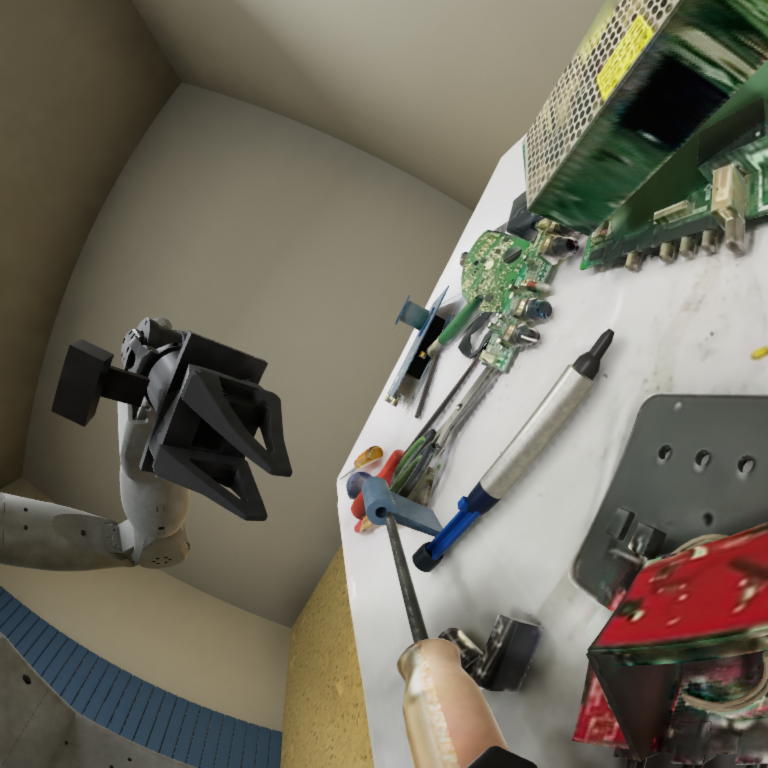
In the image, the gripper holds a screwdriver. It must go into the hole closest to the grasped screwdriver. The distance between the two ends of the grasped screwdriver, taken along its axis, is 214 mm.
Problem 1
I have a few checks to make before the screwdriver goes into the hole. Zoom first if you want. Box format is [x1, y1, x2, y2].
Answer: [330, 460, 430, 560]
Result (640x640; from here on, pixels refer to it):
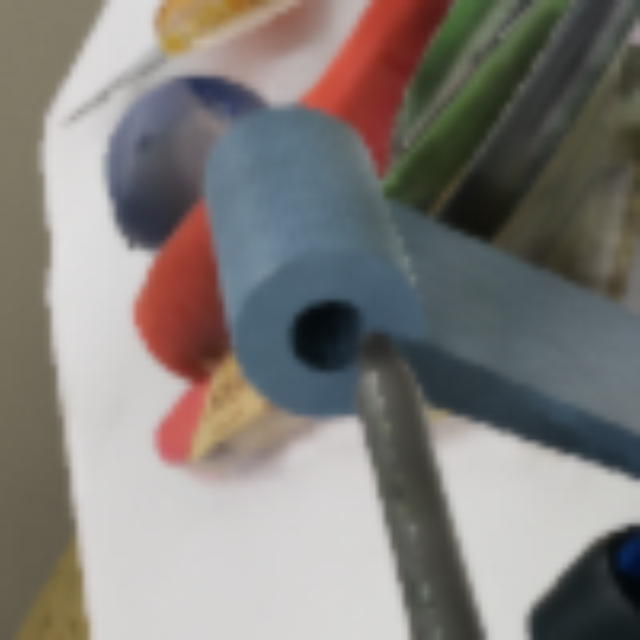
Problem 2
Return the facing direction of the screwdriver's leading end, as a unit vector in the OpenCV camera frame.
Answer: [-0.11, -0.12, 0.99]
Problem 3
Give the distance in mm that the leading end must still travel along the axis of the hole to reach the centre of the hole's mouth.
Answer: 0.4 mm
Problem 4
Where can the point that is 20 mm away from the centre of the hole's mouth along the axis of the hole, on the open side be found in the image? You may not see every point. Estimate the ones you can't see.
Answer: [356, 430]
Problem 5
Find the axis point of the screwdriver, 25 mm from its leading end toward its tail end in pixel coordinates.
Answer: [408, 460]
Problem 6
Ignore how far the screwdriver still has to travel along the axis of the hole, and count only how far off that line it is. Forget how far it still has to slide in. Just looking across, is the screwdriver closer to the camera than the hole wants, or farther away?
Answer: farther away
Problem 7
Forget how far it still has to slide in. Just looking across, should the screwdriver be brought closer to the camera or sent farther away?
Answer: closer
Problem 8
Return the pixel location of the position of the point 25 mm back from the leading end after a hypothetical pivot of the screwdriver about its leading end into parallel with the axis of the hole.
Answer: [411, 463]
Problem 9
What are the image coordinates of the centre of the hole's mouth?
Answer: [330, 336]
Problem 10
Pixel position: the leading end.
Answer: [374, 343]
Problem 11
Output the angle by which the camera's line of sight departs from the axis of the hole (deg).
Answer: 28
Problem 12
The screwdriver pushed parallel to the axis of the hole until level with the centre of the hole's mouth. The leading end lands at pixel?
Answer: [373, 341]
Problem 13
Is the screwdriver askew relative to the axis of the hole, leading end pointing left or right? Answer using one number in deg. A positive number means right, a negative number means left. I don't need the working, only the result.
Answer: 0
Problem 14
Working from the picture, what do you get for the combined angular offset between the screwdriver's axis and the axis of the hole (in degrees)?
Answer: 1
